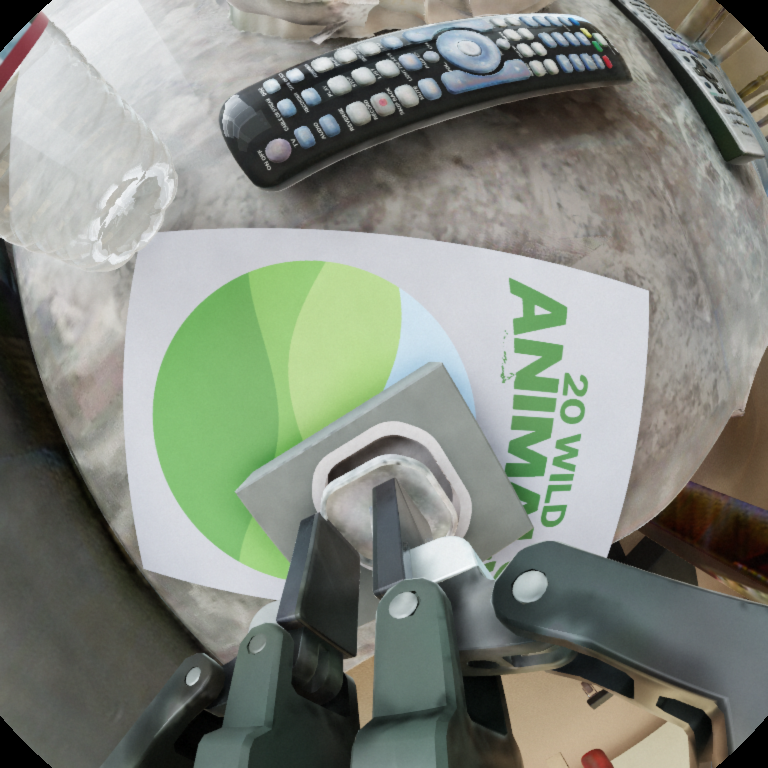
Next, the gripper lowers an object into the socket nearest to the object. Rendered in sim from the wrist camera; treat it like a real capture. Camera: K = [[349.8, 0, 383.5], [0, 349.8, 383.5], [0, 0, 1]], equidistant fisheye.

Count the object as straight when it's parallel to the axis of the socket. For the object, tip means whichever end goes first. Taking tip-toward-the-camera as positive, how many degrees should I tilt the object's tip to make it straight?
-15 degrees
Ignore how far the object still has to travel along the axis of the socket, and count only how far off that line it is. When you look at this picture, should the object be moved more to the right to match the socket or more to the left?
right
